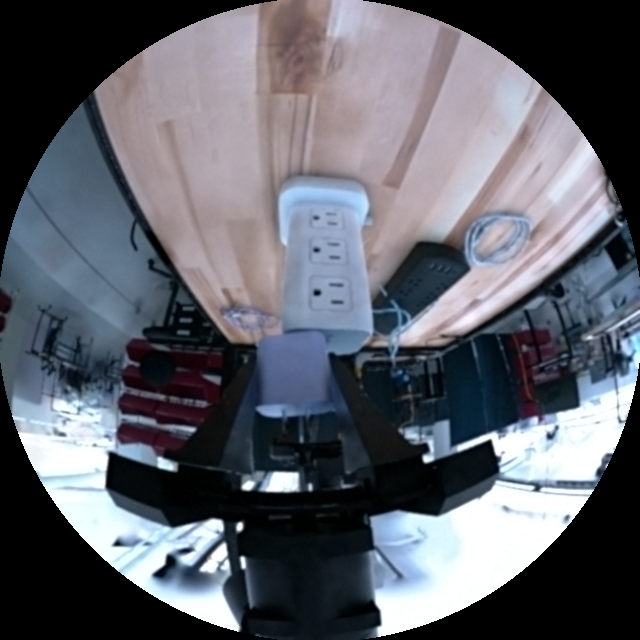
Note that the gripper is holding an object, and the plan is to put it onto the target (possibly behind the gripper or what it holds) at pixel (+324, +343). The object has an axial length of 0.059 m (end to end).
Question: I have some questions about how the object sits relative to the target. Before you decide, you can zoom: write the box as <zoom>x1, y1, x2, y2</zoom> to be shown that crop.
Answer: <zoom>200, 220, 510, 530</zoom>
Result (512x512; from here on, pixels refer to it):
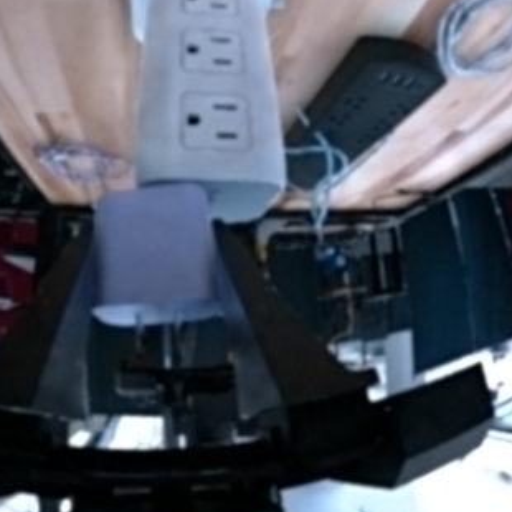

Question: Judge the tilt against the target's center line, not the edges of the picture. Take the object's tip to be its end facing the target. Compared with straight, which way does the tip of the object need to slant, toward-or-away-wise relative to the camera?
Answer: Toward the camera

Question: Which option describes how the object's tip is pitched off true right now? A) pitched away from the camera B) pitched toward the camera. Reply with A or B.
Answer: A

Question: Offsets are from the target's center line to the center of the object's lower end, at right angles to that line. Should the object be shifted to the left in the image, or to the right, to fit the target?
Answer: It should be shifted to the right.

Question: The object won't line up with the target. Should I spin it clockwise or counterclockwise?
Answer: Spin it 8° clockwise.

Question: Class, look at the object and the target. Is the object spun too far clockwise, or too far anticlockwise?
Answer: anticlockwise

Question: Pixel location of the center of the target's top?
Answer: (206, 203)

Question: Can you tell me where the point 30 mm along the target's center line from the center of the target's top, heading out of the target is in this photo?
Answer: (207, 272)

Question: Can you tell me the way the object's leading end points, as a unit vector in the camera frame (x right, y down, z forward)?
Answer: [-0.10, -0.79, 0.61]

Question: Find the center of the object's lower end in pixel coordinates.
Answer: (152, 205)

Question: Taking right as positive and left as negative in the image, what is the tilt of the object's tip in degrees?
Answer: -4°

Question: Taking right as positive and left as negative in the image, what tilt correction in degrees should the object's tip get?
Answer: 4°

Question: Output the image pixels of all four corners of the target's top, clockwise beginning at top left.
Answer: (132, 176), (294, 180), (255, 221), (140, 220)

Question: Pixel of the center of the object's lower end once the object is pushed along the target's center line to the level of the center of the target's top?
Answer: (153, 191)

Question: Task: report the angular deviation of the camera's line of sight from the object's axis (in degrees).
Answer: 58

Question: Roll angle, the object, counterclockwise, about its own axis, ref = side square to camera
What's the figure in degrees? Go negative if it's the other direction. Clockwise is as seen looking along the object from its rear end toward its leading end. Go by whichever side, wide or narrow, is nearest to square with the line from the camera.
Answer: 8

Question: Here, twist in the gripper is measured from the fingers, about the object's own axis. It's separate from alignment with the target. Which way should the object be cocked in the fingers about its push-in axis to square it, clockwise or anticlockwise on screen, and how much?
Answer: clockwise, 7°

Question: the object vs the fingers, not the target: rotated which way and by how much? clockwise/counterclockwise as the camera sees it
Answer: counterclockwise, 7°

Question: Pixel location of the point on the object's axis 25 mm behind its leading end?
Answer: (155, 265)

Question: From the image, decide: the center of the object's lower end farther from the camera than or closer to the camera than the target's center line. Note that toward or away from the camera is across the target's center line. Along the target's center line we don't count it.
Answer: closer
